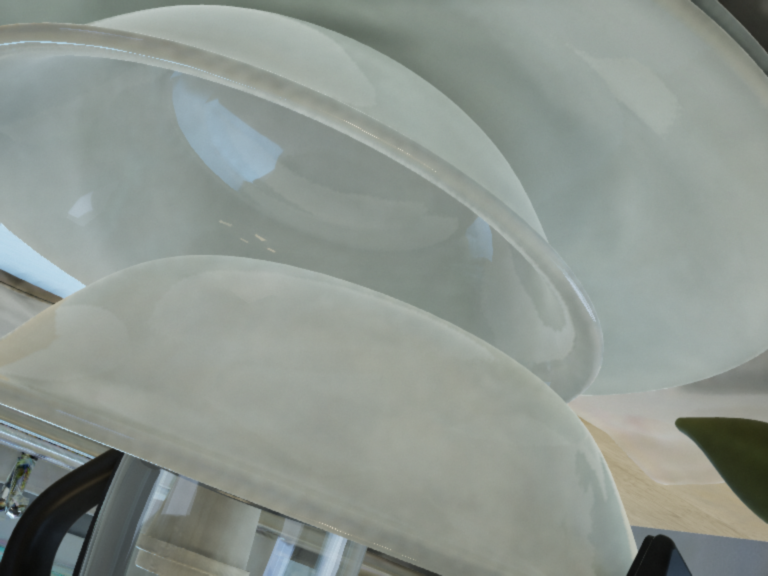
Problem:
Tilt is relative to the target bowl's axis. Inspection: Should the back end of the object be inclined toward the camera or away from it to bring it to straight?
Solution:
The back end should be inclined 5° toward the camera.
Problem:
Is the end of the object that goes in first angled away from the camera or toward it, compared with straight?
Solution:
toward
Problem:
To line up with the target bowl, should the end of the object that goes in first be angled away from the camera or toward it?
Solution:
away
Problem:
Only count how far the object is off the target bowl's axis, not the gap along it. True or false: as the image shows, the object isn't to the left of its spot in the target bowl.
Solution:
True
